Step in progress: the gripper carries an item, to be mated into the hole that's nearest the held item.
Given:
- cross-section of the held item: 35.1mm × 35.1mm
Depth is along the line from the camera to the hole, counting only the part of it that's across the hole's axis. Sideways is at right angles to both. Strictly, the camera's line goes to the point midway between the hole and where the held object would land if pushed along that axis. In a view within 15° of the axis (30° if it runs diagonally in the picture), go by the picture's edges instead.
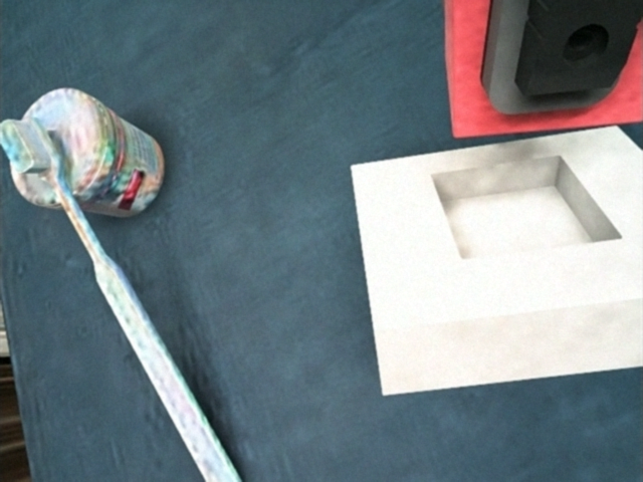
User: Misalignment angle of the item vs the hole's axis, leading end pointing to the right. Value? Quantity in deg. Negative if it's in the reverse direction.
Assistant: 0
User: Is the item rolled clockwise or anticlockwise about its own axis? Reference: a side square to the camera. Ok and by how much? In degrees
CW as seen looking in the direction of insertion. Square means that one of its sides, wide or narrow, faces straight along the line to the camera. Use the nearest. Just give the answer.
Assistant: 12° anticlockwise
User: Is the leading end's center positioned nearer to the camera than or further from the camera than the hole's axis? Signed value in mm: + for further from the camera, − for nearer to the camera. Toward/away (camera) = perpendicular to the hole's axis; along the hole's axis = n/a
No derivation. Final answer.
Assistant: -0.3
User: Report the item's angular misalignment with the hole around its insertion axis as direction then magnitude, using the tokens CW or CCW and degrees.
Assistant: CW 10
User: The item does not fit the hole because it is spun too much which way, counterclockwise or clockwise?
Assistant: clockwise
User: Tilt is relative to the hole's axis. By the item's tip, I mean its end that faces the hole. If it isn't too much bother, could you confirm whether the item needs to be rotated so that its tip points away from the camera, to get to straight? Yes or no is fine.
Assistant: No
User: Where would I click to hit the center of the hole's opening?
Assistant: (515,202)
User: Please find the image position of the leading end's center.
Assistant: (530,87)
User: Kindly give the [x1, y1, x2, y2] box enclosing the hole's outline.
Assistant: [430, 155, 623, 260]
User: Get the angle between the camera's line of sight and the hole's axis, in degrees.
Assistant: 53
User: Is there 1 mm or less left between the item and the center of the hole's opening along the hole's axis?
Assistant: No
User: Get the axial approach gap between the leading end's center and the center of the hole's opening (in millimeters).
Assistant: 32.4
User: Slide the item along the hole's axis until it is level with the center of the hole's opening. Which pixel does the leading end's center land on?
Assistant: (516,203)
